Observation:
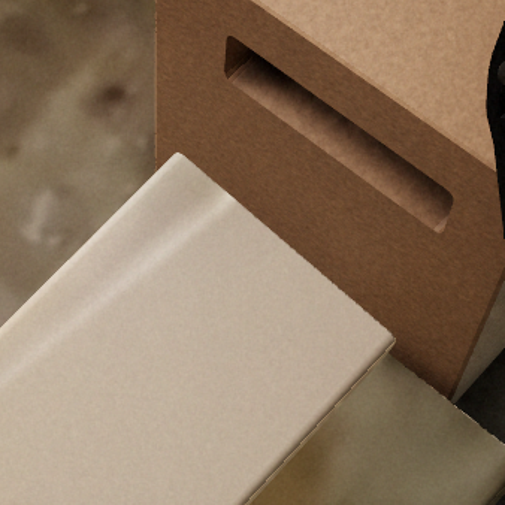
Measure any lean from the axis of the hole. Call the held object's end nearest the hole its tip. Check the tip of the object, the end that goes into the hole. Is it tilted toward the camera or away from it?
Toward the camera

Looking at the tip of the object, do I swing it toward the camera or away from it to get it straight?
Away

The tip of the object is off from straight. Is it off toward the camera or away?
toward

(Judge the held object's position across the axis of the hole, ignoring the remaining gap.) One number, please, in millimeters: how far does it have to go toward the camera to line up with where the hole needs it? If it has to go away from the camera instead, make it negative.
-5.6 mm

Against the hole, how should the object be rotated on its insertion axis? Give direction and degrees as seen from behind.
Anticlockwise 8°

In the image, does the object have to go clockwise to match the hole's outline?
No.

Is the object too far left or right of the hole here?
right

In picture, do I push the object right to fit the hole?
No

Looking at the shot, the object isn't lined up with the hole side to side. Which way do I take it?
Left
